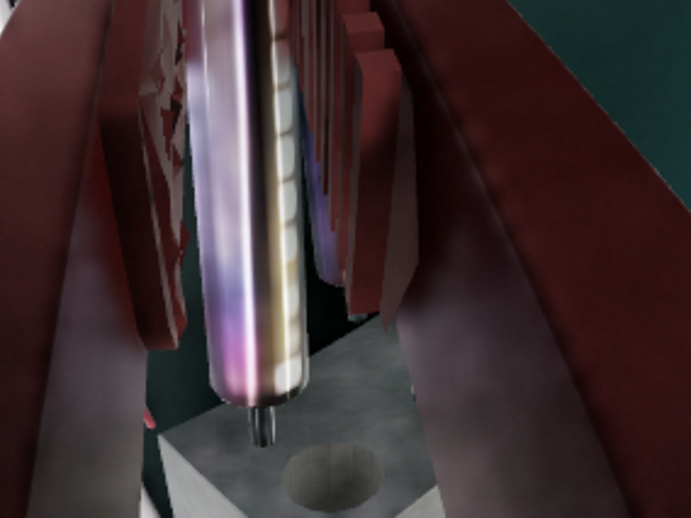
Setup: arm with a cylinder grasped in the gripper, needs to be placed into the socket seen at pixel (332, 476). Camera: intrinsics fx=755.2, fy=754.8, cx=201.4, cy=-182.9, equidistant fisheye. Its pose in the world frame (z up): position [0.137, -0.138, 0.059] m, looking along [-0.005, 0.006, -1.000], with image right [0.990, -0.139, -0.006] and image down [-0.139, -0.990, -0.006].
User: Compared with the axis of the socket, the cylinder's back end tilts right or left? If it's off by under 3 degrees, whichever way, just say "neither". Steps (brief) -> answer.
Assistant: Leading end at (262, 441)
50 mm back along its center line: (238, 74)
If it were straight, that would be at (230, 86)
The difference has a component of 7.1 px right
At about 10.09 px/mm, that's 7.1 / 10.09 = 0.7 mm
Its back end leans asin(0.7 / 50) = 1° that way, so its leading end points left
Answer: neither
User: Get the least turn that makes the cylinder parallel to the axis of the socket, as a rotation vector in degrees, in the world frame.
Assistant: [4, 0, 1]
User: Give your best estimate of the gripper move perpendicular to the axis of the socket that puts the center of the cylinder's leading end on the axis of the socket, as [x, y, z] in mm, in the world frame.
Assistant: [8.1, -0.4, 2.9]
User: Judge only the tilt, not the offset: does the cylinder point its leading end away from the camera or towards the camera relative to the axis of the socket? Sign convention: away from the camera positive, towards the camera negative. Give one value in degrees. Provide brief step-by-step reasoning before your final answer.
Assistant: Leading end at (262, 441)
50 mm back along its center line: (238, 74)
If it were straight, that would be at (230, 86)
The difference has a component of 12.5 px away from the camera
At about 3.38 px/mm, that's 12.5 / 3.38 = 3.7 mm
Its back end leans asin(3.7 / 50) = 4° that way, so its leading end points towards the camera
Answer: -4
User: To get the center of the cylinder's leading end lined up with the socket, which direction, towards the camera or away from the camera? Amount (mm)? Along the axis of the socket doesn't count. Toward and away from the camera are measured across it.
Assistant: Towards, 2.4 mm
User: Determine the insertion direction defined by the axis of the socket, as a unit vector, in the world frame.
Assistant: [-0.05, -1.00, 0.00]
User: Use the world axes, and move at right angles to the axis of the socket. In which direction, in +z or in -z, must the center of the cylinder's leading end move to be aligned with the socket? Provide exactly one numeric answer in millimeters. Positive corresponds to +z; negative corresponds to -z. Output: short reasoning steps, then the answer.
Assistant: Move right ≈ 8.3 mm, along [1.00, -0.05, 0.06]
Move away from the camera ≈ -2.4 mm, along [0.06, 0.00, -1.00]
z: 8.3 × 0.06 + -2.4 × -1.0 = 2.9 mm
Answer: 2.9
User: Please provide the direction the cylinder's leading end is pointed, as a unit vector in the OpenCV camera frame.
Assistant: [0.07, 0.99, -0.08]
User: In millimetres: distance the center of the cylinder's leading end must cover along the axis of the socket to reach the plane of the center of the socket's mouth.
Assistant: 5.5 mm
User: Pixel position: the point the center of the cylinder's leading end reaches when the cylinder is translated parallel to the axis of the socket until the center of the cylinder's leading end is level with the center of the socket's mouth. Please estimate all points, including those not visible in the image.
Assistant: (265, 467)
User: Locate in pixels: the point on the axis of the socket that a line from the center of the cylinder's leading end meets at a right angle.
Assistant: (332, 449)
